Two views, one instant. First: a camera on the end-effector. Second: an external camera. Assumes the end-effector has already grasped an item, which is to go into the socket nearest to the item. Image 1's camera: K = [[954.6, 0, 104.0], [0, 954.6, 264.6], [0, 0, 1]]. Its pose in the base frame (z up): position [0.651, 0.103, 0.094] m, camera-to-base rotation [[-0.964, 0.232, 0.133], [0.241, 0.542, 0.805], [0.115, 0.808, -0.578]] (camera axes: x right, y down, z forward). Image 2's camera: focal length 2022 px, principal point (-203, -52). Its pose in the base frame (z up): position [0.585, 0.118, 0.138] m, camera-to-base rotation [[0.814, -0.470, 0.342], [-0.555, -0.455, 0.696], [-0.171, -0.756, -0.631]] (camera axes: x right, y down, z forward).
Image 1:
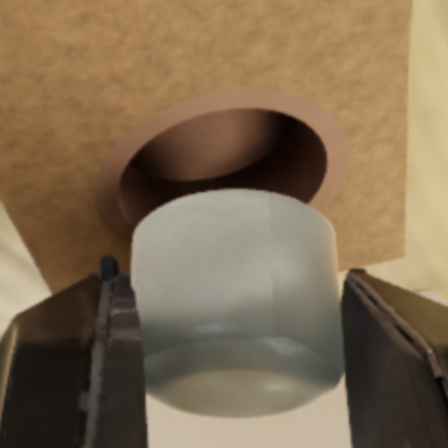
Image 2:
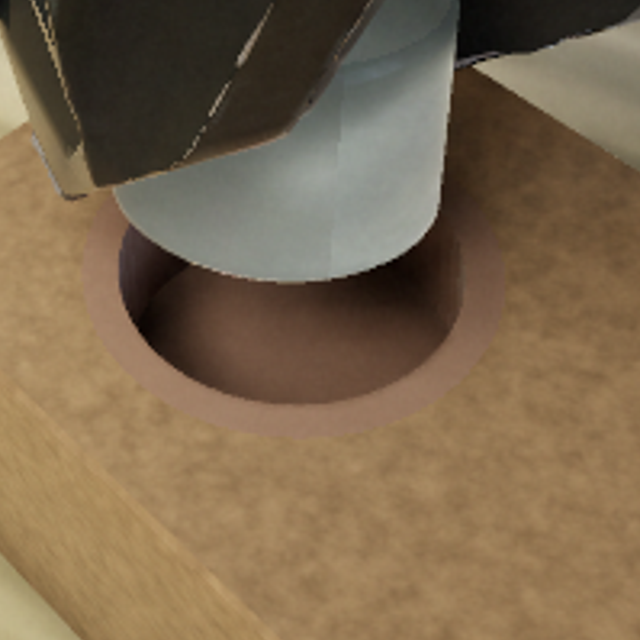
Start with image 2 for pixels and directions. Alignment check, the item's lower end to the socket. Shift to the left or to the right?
Right

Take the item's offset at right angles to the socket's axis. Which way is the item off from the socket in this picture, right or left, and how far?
Left, 0.9 mm

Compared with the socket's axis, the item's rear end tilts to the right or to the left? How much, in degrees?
Right, 4 degrees

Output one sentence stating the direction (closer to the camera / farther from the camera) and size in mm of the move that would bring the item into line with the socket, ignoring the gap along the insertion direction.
Move it 1.5 mm closer to the camera.

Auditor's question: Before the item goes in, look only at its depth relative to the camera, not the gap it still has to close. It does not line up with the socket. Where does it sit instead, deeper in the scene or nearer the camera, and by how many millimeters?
Deeper in the scene, 1.5 mm

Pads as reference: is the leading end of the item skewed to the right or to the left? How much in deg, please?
0 degrees

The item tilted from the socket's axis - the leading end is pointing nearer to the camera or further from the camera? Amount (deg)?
Nearer, 12 degrees
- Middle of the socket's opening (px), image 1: (222, 183)
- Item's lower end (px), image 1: (232, 239)
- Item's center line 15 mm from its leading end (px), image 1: (234, 368)
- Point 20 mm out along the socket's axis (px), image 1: (259, 336)
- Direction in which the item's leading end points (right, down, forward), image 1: [0.05, -0.89, 0.46]
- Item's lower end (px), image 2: (271, 186)
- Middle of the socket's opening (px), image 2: (288, 266)
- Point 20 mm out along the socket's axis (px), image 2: (282, 58)
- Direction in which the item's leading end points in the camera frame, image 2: [0.07, 0.87, 0.48]
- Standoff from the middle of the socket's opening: 6.5 mm
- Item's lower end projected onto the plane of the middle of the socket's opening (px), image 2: (273, 249)
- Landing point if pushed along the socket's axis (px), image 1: (221, 194)

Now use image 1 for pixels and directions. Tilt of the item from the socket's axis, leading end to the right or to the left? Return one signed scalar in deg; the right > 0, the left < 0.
11
